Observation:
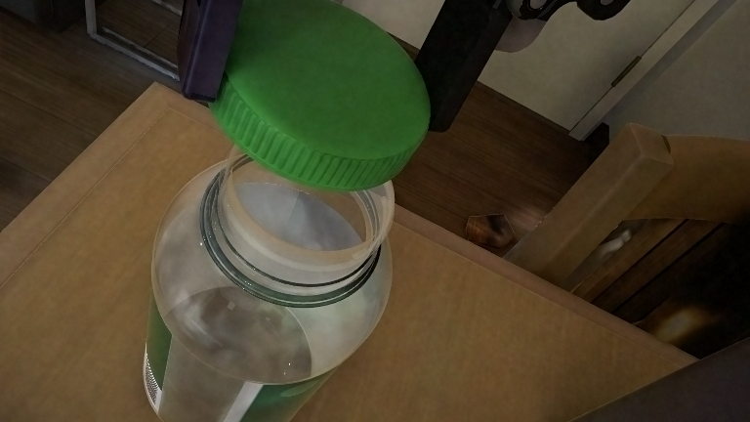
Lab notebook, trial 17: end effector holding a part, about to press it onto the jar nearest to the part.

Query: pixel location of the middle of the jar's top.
(315, 179)
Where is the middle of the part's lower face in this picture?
(316, 99)
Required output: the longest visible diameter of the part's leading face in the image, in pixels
228 px
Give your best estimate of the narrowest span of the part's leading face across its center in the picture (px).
148 px
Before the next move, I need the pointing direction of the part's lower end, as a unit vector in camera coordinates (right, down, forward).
[-0.43, 0.53, 0.74]
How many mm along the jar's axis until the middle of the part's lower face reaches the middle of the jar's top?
15 mm
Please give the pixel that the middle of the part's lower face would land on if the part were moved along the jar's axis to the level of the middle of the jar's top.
(302, 135)
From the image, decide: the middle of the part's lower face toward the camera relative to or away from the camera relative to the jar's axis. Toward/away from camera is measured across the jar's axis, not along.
away
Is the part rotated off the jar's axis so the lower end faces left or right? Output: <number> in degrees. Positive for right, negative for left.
-4
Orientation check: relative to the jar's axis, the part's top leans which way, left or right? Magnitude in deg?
right, 4 degrees
